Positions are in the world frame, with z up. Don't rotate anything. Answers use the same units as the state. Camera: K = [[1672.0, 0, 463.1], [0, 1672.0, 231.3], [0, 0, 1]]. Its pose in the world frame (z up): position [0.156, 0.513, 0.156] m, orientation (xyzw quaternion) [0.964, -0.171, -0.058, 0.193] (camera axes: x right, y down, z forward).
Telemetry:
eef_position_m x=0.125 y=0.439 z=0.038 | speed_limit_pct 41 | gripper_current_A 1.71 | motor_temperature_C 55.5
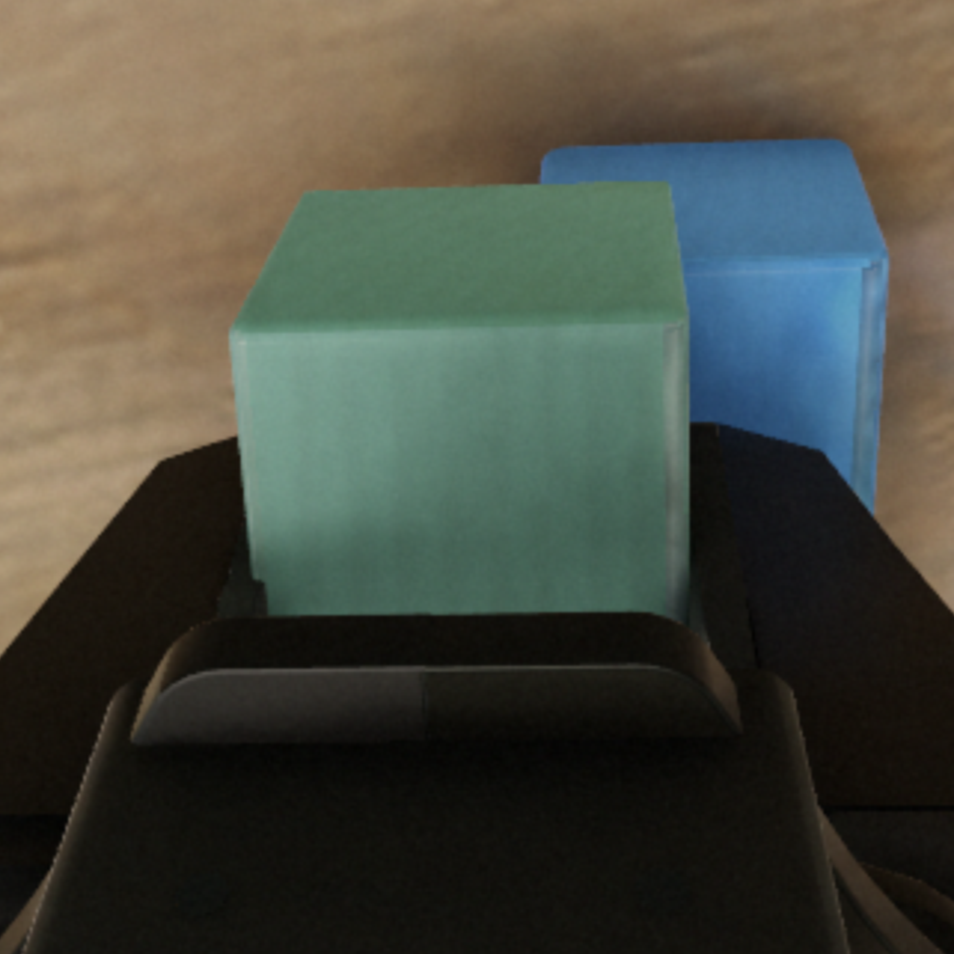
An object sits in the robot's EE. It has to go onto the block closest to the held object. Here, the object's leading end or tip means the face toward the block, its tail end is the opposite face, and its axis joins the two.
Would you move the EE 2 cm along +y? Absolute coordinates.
x=0.125 y=0.459 z=0.038
